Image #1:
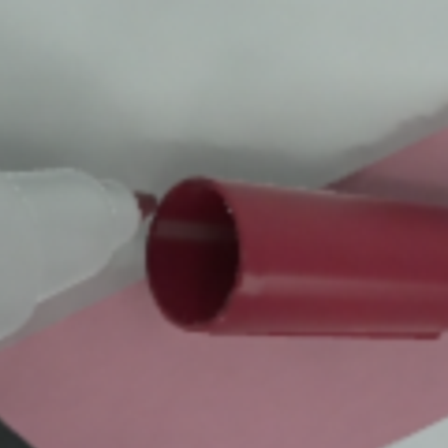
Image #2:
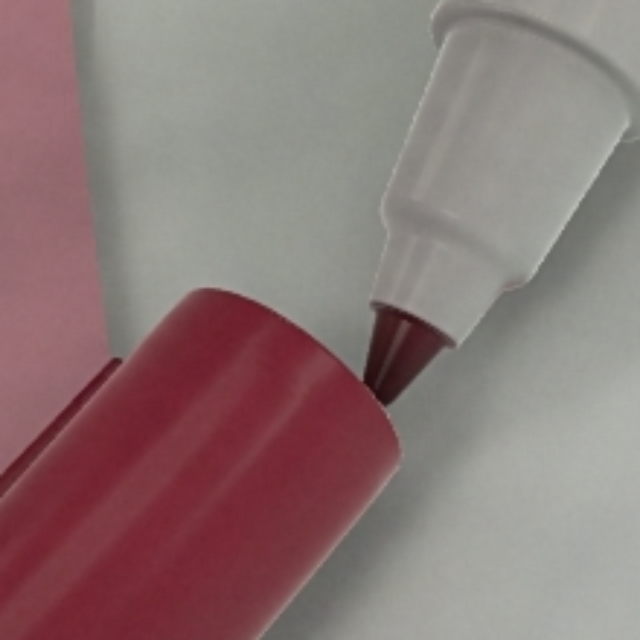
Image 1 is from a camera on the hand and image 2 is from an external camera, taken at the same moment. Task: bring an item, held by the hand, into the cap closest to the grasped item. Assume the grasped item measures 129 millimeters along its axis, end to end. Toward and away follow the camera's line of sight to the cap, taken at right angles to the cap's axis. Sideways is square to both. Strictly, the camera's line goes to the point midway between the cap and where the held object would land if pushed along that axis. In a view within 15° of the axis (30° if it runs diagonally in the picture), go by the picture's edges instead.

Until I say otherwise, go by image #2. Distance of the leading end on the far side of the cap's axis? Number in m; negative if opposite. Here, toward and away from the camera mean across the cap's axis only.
0.003
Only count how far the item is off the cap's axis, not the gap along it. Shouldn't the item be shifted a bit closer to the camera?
Yes
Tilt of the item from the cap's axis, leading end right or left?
right
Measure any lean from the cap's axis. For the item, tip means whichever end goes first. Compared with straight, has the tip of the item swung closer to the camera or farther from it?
farther
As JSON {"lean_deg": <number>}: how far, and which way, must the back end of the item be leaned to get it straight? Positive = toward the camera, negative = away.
{"lean_deg": -13}
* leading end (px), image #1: [157, 200]
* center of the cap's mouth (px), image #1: [192, 253]
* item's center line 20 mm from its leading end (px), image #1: [19, 238]
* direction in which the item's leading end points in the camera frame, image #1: [0.67, -0.10, 0.74]
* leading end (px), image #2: [368, 412]
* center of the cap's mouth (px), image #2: [290, 383]
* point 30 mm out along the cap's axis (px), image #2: [552, 67]
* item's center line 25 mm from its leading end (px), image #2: [538, 78]
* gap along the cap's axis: 0.003 m
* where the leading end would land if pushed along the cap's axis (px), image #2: [340, 447]
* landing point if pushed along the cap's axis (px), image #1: [179, 202]
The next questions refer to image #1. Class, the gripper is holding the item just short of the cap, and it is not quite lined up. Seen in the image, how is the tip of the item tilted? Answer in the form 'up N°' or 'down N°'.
up 13°
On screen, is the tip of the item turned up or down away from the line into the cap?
up
